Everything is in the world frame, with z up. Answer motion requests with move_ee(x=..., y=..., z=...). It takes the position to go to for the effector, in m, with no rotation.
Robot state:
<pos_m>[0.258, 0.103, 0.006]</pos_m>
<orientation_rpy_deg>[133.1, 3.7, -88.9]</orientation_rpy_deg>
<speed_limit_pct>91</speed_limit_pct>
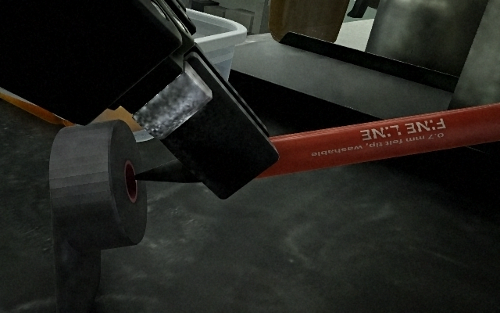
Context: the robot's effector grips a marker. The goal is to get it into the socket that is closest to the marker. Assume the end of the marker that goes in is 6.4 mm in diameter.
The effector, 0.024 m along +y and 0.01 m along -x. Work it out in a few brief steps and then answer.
Now at [0.258, 0.103, 0.006]
Move by [-0.010, 0.024, 0.000]
x: 0.258 - 0.010 = 0.248
y: 0.103 + 0.024 = 0.127
z: 0.006 + 0.000 = 0.006
Answer: move_ee(x=0.248, y=0.127, z=0.006)
